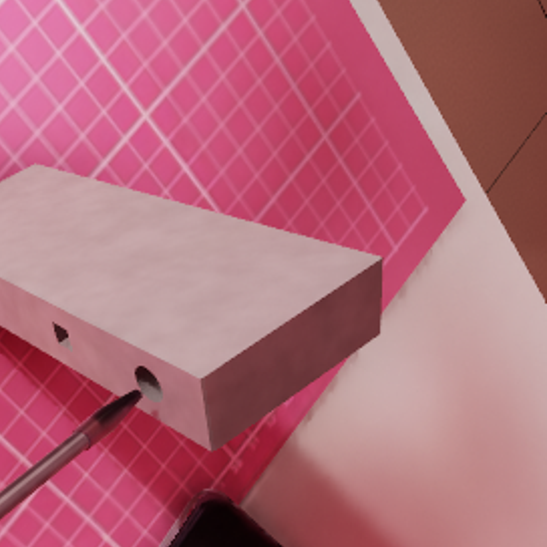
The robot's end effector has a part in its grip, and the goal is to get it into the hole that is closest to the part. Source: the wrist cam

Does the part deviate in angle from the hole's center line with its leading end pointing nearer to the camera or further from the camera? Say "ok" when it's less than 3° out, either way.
Further
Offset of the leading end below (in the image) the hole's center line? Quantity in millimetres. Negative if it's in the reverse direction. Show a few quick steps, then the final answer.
Leading end at [137, 394], hole at [148, 384]
Gap along the axis ≈ 2.8 mm
Pushed straight in, it lands at [149, 386]
Its miss has a component of 1.8 px toward the bottom of the picture
Scale that way ≈ 5.66 px/mm
Offset = 1.8 / 5.66 = 0.3 mm
Answer: 0.3
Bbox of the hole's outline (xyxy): [135, 366, 163, 402]
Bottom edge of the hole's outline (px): [160, 402]
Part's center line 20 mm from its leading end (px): [68, 450]
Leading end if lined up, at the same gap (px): [136, 392]
